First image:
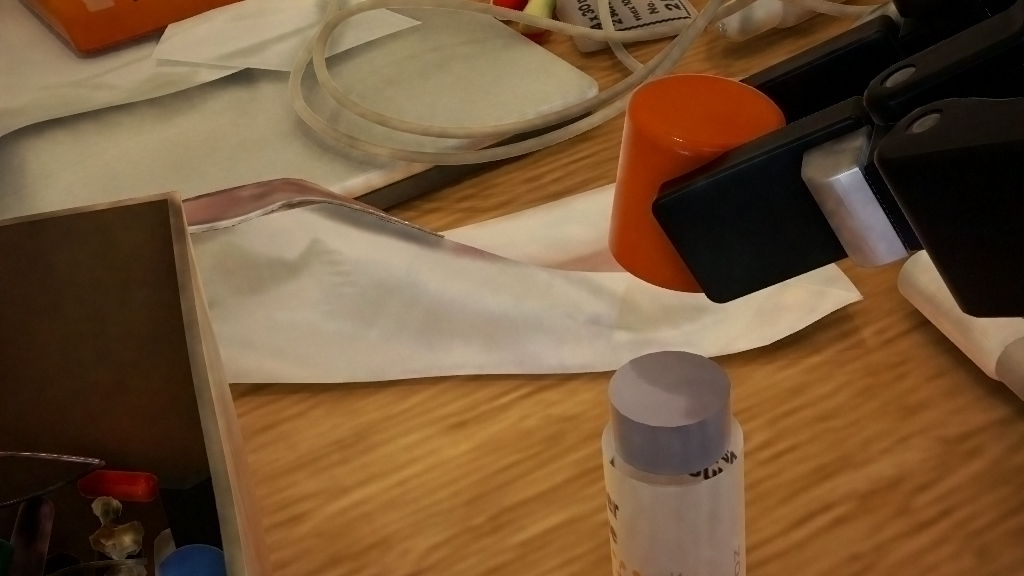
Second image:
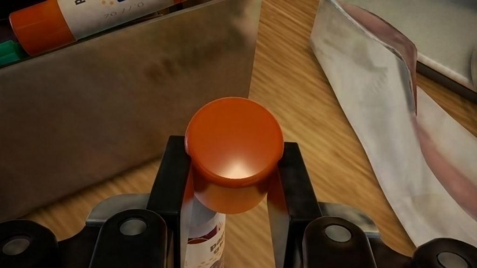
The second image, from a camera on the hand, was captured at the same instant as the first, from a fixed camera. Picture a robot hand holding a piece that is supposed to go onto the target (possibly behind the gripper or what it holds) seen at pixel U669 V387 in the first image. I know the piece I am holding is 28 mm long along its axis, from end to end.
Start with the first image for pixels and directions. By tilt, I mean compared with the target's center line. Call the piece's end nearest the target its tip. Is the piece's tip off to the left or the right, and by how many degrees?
The left, 10°

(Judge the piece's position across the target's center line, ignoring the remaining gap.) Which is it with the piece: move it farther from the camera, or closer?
Move it closer to the camera, 12.9 mm.

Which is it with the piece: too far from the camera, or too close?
Too far from the camera, 12.9 mm.

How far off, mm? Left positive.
-3.6 mm
